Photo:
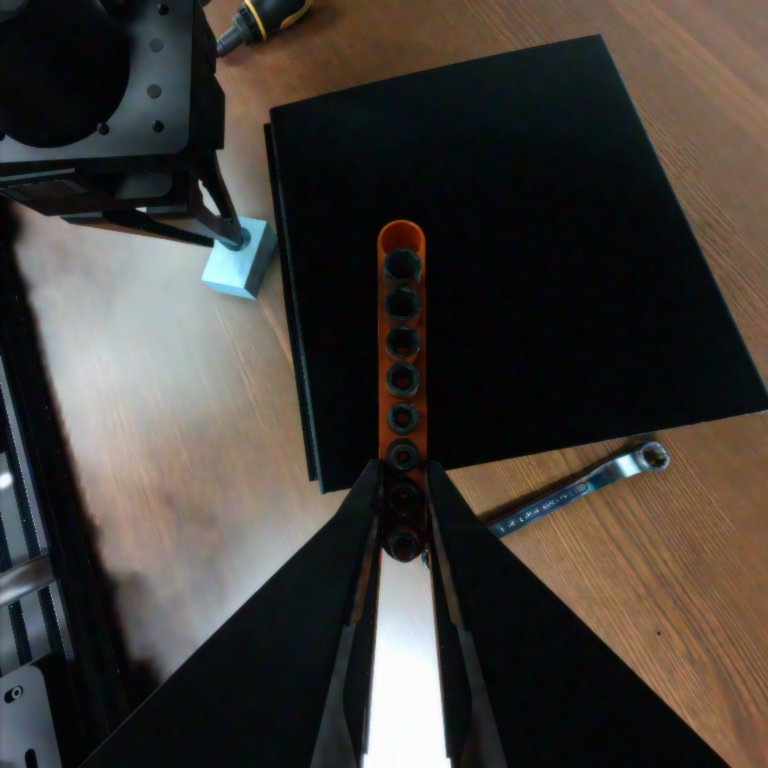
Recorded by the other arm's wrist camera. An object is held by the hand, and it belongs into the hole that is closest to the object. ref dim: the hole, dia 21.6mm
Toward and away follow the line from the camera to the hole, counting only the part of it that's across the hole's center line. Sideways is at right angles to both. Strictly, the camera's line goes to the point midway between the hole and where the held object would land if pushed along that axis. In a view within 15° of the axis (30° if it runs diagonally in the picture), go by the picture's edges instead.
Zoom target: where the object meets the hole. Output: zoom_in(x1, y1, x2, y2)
zoom_in(190, 210, 290, 310)
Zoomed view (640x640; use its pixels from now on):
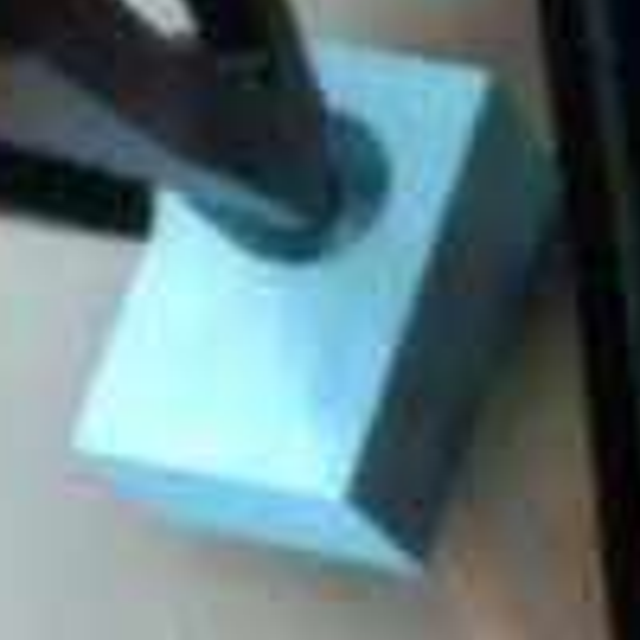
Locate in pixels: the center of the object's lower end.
(282, 199)
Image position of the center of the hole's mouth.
(305, 185)
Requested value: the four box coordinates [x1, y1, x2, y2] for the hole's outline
[221, 107, 391, 265]
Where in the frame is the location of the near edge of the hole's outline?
(355, 243)
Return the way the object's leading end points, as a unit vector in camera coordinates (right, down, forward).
[0.08, 0.09, 0.99]
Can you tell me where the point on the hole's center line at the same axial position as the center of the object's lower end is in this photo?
(285, 161)
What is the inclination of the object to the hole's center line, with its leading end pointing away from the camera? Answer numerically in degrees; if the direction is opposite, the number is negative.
+4
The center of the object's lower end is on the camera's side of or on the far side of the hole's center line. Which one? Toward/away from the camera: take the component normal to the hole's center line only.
camera's side
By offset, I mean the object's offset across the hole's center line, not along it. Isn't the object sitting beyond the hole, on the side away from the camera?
No
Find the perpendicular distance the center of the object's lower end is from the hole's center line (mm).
5.0 mm
